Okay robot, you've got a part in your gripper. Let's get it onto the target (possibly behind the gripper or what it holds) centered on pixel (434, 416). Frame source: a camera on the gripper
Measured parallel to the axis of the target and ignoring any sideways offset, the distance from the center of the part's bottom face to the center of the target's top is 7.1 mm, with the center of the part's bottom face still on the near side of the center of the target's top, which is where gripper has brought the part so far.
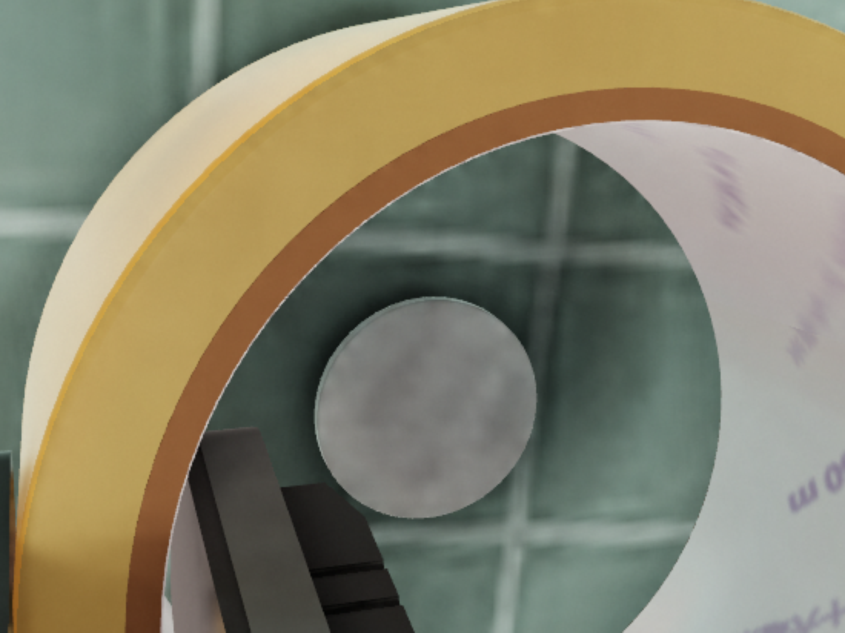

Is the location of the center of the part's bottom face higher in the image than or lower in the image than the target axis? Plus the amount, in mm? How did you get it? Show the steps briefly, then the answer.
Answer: Leading end at (436, 421), target at (434, 416)
Gap along the axis ≈ 7.1 mm
Pushed straight on, it lands at (419, 401)
Its miss has a component of 16.9 px toward the top of the picture
Scale that way ≈ 7.7 px/mm
Offset = 16.9 / 7.7 = 2.2 mm
Answer: 2.2 mm higher
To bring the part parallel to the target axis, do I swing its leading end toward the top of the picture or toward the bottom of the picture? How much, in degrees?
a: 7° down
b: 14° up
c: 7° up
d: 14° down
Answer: c
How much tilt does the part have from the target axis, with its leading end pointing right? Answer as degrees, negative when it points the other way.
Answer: 1
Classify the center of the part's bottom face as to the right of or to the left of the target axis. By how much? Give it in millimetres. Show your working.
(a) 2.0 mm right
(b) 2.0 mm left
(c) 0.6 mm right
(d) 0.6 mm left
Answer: Leading end at (436, 421), target at (434, 416)
Gap along the axis ≈ 7.1 mm
Pushed straight on, it lands at (419, 401)
Its miss has a component of 15.9 px left
Scale that way ≈ 7.8 px/mm
Offset = 15.9 / 7.8 = 2.0 mm
Answer: b
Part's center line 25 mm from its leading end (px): (508, 483)
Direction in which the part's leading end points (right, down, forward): [-0.24, -0.08, 0.97]
